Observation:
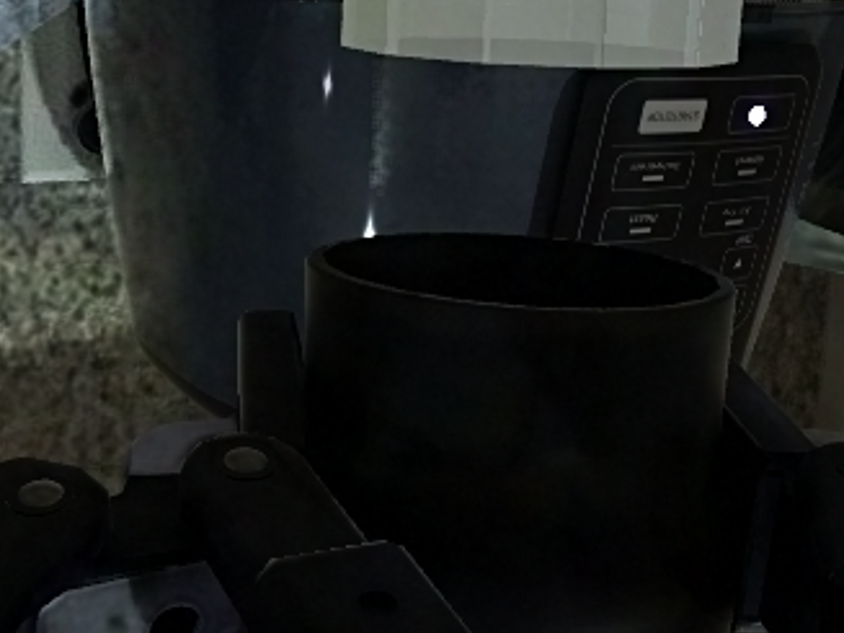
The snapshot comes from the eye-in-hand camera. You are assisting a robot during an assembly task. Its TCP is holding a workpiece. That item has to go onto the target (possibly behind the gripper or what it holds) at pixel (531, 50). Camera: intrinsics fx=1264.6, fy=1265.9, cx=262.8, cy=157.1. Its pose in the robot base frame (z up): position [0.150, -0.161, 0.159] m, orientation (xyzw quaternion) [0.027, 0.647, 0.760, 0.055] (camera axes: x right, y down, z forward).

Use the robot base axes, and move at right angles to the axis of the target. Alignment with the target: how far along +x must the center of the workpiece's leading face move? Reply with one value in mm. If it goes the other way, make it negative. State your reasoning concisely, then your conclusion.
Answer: Move right ≈ 0.2 mm, along [-1.00, -0.09, 0.00]
Move to the far side ≈ -0.1 mm, along [-0.09, 1.00, 0.00]
x: 0.2 × -1.0 + -0.1 × -0.09 = -0.2 mm
Answer: -0.2
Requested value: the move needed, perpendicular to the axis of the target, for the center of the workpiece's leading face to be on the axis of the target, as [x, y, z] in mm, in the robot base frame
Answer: [-0.2, -0.1, 0.0]
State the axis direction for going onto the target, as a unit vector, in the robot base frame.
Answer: [0.00, 0.00, -1.00]
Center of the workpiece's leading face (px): (515, 263)
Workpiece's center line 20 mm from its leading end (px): (506, 438)
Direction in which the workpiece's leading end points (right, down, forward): [0.03, -0.99, -0.11]
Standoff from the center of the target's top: 23.8 mm
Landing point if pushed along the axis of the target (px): (529, 50)
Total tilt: 3°
